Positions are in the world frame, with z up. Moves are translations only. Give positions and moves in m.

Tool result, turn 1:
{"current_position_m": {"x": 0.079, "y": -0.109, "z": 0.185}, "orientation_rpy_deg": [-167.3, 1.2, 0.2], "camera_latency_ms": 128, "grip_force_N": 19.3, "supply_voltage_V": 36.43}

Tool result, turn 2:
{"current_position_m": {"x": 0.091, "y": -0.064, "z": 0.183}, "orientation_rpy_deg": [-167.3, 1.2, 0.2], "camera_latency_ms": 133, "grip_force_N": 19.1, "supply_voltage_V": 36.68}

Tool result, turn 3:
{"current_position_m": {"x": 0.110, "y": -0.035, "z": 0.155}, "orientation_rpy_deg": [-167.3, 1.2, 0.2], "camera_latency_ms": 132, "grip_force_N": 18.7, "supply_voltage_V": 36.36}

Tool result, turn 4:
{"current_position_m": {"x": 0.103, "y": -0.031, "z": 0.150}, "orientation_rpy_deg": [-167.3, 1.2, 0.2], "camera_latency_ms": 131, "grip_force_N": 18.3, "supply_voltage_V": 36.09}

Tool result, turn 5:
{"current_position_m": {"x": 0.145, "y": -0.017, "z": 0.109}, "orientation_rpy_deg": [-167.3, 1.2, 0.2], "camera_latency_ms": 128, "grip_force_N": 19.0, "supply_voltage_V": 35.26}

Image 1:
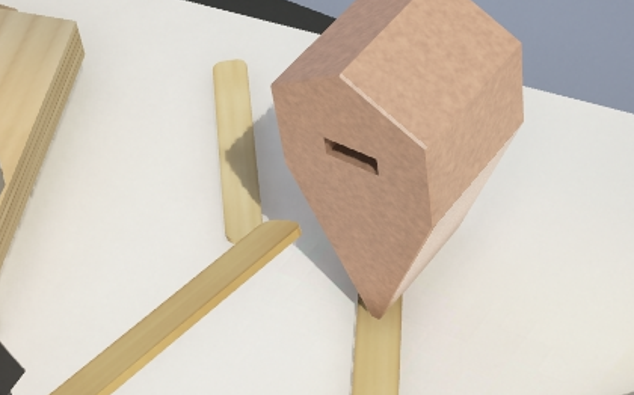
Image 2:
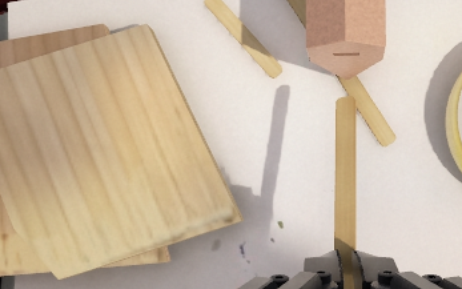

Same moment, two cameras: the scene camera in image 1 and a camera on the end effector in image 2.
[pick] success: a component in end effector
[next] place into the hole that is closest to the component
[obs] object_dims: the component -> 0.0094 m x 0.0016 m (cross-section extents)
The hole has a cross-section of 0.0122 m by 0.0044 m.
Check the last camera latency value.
128 ms
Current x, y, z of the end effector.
{"x": 0.145, "y": -0.017, "z": 0.109}
